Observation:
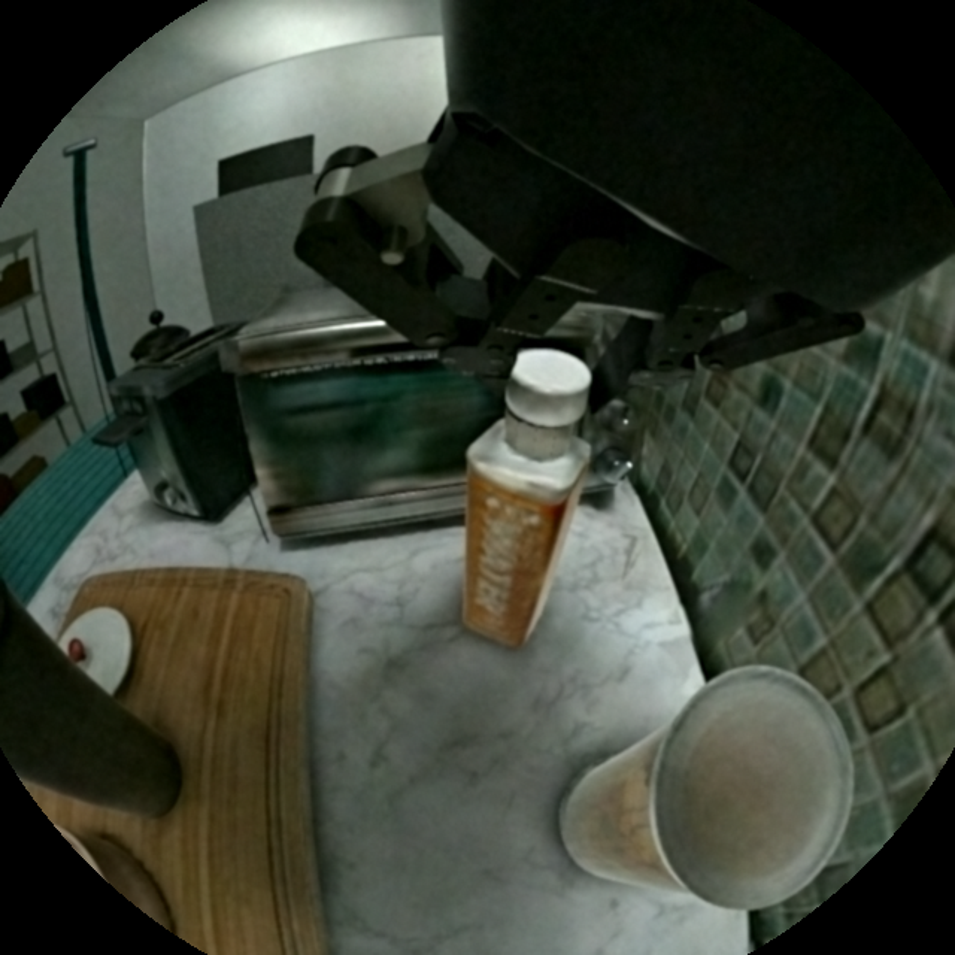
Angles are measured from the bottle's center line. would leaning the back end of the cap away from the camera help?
yes

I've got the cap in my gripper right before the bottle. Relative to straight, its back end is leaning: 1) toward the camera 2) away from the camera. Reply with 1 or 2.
1

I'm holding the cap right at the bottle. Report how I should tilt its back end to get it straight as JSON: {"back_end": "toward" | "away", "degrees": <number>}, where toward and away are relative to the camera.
{"back_end": "away", "degrees": 11}

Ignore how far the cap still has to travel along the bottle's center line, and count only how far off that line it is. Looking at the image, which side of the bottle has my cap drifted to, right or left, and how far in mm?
Right, 1.7 mm

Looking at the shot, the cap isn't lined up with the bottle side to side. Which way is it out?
Right
